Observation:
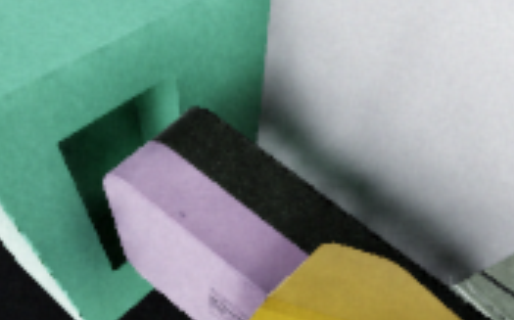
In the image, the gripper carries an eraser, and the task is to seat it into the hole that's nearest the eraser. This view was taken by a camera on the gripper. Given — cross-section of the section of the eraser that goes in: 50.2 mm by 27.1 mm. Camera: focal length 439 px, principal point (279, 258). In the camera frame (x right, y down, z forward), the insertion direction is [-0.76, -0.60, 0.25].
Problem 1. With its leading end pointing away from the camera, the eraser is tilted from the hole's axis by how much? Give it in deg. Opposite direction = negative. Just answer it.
-6
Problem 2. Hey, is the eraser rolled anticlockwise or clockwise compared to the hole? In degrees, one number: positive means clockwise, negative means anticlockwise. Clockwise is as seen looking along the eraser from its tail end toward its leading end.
-1
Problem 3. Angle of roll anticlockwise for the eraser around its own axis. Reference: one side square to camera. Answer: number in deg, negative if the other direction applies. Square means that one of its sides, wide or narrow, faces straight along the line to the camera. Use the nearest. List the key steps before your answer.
Across its leading end, its midline runs from (110, 219) to (186, 158)
Square to the camera, that would run from (117, 227) to (183, 147)
So it's rolled about 24° clockwise
=> -24
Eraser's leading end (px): (150, 187)
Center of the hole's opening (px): (140, 186)
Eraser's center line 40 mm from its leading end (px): (268, 280)
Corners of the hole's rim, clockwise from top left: (55, 141), (175, 72), (189, 212), (113, 272)
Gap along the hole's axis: 2.4 mm
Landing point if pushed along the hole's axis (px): (144, 182)
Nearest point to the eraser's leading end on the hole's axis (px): (146, 191)
